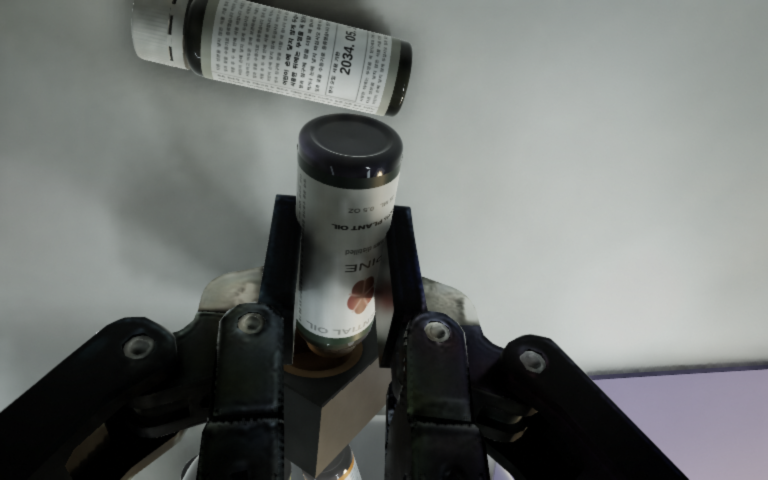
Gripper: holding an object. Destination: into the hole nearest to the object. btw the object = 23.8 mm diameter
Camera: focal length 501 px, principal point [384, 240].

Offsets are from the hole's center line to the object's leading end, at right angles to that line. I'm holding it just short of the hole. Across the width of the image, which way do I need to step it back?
To the left.

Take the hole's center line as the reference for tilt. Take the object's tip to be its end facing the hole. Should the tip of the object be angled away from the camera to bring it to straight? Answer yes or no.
no
